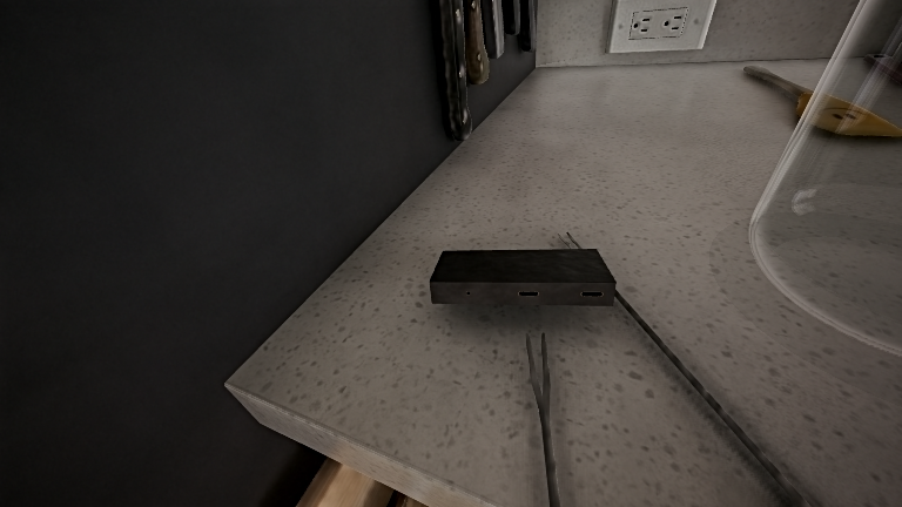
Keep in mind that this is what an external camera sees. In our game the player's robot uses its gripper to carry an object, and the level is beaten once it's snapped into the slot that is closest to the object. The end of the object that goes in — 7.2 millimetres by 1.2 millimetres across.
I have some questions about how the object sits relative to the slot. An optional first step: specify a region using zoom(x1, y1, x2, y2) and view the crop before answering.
zoom(460, 260, 610, 410)
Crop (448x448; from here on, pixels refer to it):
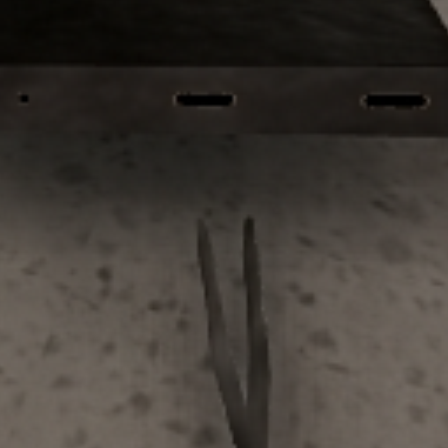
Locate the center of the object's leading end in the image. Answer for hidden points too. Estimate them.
x=224, y=219
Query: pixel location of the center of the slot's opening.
x=204, y=99
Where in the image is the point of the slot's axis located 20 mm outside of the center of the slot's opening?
x=213, y=182
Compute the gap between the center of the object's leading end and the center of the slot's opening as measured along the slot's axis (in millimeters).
18.2 mm
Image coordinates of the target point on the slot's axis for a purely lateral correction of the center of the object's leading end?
x=212, y=174
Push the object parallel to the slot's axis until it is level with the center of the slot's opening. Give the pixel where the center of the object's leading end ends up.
x=215, y=140
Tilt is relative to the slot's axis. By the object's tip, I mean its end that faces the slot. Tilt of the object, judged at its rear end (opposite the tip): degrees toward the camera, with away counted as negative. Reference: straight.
-10°
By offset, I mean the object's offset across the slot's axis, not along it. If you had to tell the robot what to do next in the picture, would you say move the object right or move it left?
I'd say move it left.
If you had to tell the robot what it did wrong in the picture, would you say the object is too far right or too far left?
I'd say it's too far right.
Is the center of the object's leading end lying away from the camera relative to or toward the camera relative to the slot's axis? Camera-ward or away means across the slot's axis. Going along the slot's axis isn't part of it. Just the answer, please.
away
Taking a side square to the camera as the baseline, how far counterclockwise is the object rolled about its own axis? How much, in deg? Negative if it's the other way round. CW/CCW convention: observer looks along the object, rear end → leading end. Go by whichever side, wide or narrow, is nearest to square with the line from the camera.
-4
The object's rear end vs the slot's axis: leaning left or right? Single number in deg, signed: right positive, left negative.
0
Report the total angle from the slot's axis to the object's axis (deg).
10 deg
